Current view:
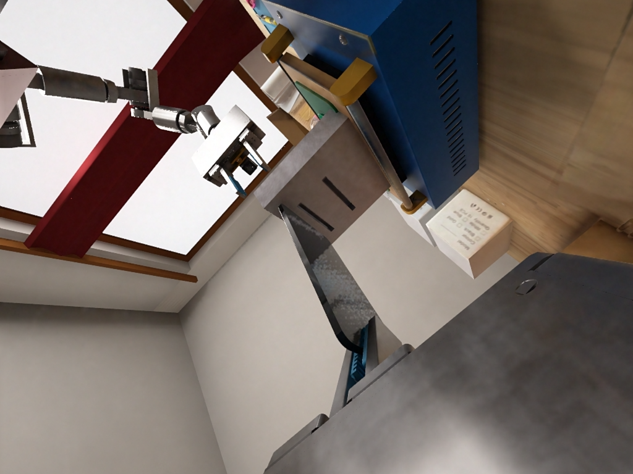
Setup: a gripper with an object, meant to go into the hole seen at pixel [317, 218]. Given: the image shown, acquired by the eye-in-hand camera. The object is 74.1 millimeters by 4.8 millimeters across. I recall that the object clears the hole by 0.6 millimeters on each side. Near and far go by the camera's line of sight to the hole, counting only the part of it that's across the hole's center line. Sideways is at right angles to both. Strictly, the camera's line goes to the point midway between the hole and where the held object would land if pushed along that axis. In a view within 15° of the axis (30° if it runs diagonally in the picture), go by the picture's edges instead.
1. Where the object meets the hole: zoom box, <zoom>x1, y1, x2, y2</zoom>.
<zoom>200, 80, 470, 350</zoom>
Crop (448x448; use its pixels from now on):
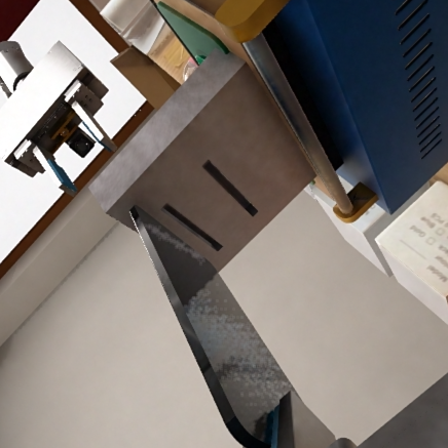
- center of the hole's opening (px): (194, 229)
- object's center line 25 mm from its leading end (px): (184, 257)
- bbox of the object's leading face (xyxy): [129, 203, 209, 266]
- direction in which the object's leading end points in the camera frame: [-0.31, -0.51, 0.80]
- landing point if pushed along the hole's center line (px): (163, 225)
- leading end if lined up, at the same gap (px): (204, 240)
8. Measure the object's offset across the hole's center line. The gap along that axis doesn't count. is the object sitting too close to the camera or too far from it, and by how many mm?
too close to the camera, 23.3 mm
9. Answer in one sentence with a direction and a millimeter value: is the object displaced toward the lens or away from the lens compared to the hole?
It is displaced 23.3 mm toward the lens.
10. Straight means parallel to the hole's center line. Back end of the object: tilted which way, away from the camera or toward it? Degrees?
Toward the camera, 17°
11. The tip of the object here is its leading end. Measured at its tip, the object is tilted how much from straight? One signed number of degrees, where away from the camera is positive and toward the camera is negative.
+17°
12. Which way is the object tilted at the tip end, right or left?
Right
